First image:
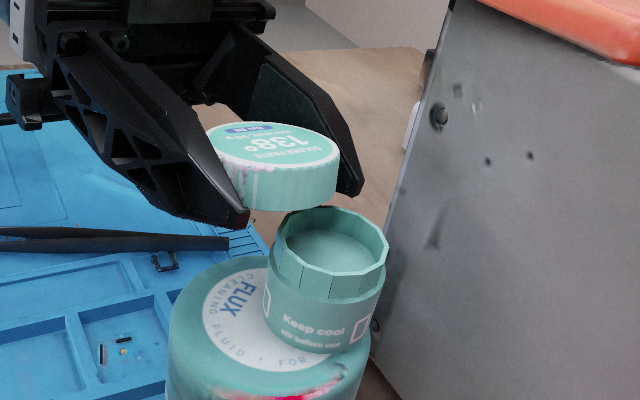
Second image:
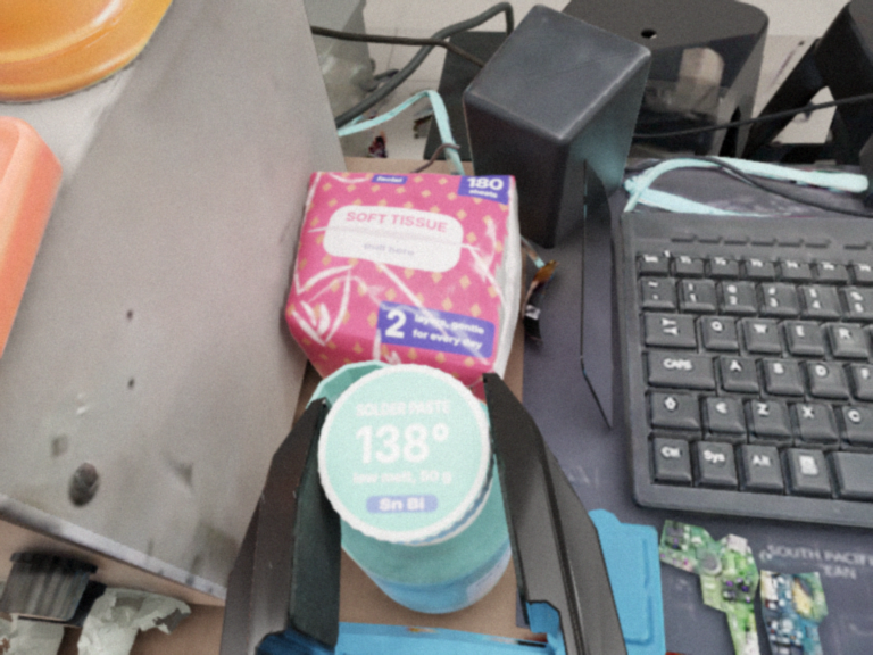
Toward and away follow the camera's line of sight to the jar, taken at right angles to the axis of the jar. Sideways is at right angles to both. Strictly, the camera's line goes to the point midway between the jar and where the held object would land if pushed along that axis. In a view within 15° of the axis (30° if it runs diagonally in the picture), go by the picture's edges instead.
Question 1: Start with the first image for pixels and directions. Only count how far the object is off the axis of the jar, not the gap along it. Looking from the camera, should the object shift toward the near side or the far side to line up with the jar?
Near side
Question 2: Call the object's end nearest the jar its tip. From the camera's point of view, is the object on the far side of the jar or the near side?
The far side
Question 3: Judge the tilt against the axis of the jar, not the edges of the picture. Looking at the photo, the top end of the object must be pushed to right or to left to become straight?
right
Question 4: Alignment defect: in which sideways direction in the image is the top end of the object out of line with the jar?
Left
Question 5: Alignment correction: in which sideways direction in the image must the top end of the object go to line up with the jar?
Right
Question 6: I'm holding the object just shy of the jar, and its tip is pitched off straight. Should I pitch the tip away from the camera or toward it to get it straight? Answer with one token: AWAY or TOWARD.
AWAY
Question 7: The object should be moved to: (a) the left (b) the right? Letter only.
b
